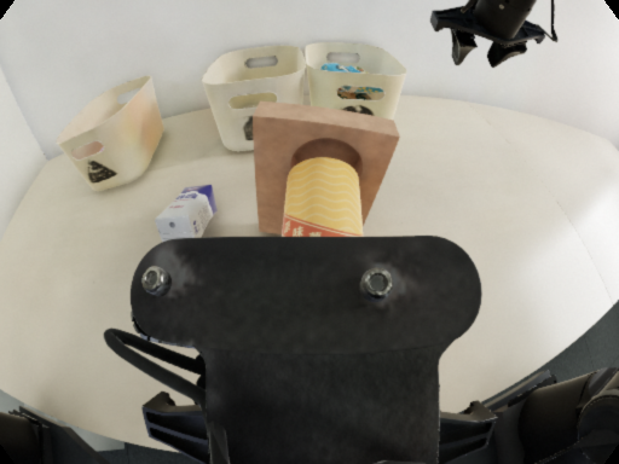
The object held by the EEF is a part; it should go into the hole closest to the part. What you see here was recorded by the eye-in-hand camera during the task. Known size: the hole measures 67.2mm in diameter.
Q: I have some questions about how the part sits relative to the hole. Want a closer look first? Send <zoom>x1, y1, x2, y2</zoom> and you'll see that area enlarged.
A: <zoom>260, 110, 400, 250</zoom>
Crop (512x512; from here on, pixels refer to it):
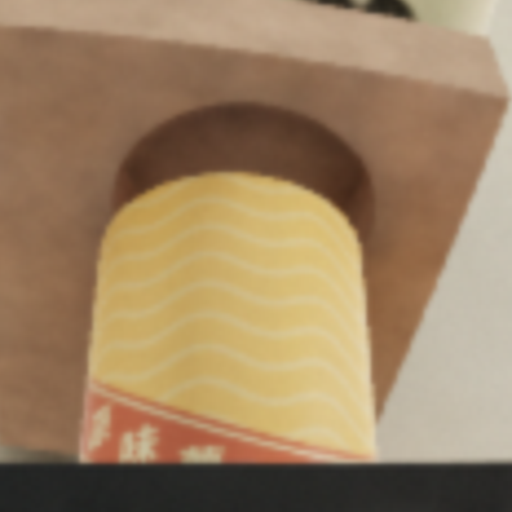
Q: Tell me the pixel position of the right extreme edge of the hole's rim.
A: (374, 220)
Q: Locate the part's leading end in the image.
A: (230, 262)
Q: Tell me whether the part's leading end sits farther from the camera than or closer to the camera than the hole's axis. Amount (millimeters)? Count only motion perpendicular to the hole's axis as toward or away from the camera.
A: 10 mm farther
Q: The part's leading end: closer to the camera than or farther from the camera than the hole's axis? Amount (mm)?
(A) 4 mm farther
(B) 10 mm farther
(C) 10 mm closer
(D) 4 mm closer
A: B
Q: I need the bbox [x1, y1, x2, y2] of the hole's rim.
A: [111, 103, 375, 305]
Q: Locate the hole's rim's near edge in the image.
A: (247, 102)
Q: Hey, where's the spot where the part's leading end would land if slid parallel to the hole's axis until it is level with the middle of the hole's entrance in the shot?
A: (231, 241)
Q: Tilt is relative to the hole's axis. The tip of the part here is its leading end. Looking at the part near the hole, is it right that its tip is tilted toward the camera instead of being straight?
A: Yes
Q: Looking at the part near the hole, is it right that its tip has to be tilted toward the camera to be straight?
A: No
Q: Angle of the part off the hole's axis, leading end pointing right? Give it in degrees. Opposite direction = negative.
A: -2
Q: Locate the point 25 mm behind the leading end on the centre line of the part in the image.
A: (229, 343)
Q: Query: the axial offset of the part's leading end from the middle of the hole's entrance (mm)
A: 8
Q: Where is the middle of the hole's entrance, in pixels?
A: (243, 213)
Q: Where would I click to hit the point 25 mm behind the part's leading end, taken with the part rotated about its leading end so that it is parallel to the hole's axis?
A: (226, 333)
